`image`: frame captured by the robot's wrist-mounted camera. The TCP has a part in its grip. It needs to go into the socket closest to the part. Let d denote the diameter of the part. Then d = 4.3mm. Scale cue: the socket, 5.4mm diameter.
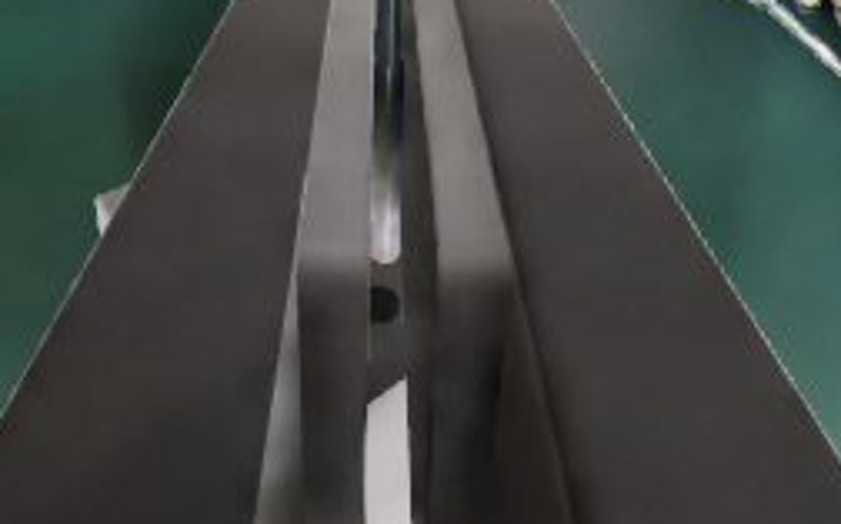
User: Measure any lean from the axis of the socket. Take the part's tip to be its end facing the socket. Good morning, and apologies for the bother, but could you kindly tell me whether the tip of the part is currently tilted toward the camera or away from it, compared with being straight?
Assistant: Toward
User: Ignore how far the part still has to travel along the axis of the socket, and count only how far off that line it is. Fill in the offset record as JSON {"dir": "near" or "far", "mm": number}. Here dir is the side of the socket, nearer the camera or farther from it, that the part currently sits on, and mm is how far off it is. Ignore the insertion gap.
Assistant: {"dir": "near", "mm": 8.5}
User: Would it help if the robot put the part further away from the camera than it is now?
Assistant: Yes
